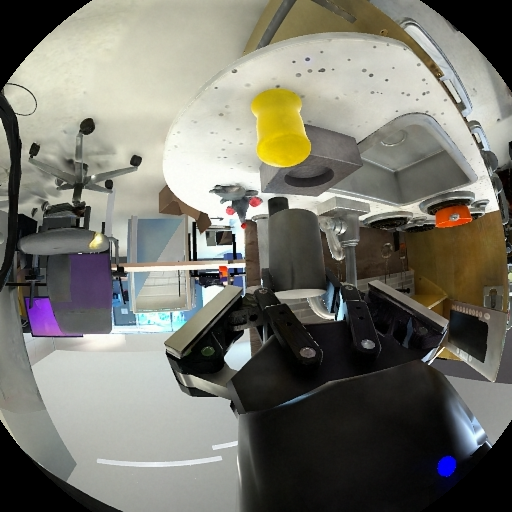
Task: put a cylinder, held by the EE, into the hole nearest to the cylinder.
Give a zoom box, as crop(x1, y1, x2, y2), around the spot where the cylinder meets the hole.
crop(200, 120, 400, 320)
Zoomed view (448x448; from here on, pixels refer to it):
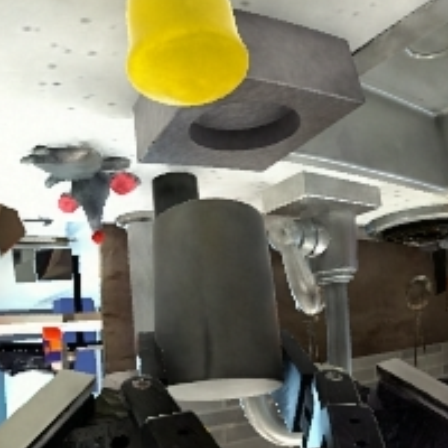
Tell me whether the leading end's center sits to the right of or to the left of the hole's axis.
left
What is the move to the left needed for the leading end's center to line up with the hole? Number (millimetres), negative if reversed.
-19.4
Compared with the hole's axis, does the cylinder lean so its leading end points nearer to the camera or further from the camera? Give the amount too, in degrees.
15 degrees further
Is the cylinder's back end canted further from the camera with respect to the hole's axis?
no
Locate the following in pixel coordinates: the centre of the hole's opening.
[245, 128]
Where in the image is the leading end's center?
[207, 228]
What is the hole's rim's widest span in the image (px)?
113
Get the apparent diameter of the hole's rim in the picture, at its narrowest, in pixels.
48
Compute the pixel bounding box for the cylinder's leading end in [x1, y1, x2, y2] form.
[150, 196, 264, 253]
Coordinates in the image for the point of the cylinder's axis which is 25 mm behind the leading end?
[213, 289]
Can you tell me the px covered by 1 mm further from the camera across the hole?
1.1
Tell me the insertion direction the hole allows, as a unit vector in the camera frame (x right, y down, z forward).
[-0.06, -0.99, 0.09]
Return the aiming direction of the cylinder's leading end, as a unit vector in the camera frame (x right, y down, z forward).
[-0.01, -0.94, 0.35]
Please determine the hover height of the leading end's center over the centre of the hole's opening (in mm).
39.8
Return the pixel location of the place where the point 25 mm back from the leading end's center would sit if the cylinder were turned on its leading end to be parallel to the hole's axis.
[213, 293]
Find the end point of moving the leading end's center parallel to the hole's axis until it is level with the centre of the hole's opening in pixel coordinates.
[197, 133]
